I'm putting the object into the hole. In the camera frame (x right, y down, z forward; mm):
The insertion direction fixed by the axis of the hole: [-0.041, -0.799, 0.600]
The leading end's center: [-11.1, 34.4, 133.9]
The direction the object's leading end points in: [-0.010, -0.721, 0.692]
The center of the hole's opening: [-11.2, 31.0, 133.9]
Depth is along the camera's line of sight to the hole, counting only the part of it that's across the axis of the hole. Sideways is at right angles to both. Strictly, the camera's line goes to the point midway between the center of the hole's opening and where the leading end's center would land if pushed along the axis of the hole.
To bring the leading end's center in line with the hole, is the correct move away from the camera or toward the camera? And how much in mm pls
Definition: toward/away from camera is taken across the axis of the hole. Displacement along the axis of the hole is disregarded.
Toward, 2 mm
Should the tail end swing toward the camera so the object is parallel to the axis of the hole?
No
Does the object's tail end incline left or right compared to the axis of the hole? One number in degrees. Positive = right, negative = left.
-2
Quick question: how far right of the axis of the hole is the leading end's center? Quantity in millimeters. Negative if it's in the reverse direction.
0
